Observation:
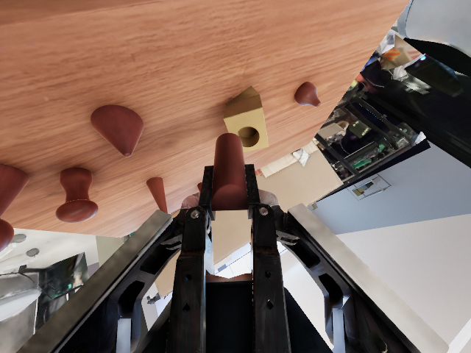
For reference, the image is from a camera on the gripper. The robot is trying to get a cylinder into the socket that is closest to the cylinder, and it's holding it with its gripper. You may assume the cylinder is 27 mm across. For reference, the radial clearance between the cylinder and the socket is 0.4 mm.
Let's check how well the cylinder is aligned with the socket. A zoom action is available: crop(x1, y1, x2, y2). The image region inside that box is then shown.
crop(160, 100, 300, 240)
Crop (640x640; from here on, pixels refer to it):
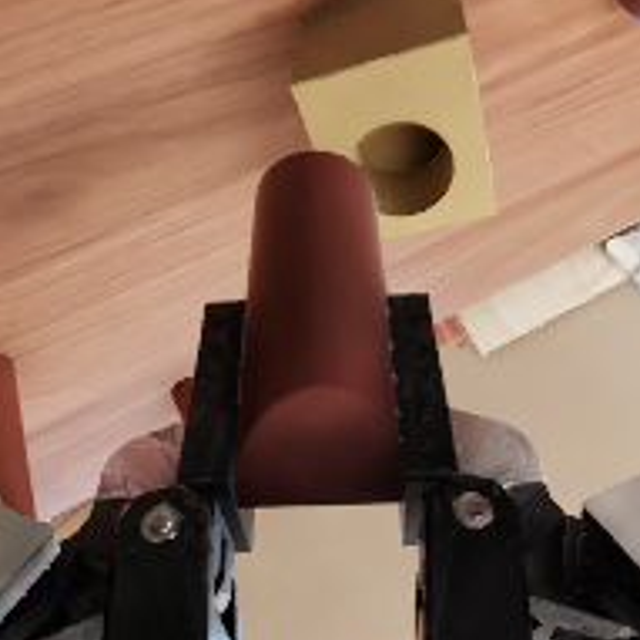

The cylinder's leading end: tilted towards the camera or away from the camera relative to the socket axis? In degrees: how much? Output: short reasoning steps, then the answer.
If it were straight, the cylinder would be seen about 34° from end-on
It's seen about 34° from end-on
Its rear end leans 34 - 34 = 0°
Final answer: 0 degrees

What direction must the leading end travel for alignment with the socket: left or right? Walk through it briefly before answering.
Leading end at (315, 204), socket at (401, 172)
Gap along the axis ≈ 27.5 mm
Pushed straight in, it lands at (323, 142)
Its miss has a component of 78.4 px left
Scale that way ≈ 3.89 px/mm
Offset = 78.4 / 3.89 = 20.2 mm
Final answer: right

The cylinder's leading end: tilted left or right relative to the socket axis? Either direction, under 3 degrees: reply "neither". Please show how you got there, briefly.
Leading end at (315, 204)
50 mm back along its center line: (318, 374)
If it were straight, that would be at (293, 372)
The difference has a component of 24.9 px right
At about 5.87 px/mm, that's 24.9 / 5.87 = 4.2 mm
Its rear end leans asin(4.2 / 50) = 5° that way, so its leading end points left
Final answer: left

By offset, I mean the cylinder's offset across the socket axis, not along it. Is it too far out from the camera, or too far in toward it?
Too far in toward the camera, 7.5 mm.

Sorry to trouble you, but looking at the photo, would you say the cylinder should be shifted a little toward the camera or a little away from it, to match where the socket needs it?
away

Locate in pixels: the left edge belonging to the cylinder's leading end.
(255, 204)

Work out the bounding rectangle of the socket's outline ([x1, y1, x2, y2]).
[347, 121, 454, 217]

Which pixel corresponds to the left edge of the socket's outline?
(347, 169)

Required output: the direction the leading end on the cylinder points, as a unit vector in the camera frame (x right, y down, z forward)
[-0.04, -0.73, 0.68]

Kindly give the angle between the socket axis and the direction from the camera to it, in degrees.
31

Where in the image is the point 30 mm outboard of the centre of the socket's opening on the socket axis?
(403, 242)

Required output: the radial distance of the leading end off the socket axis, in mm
21.5
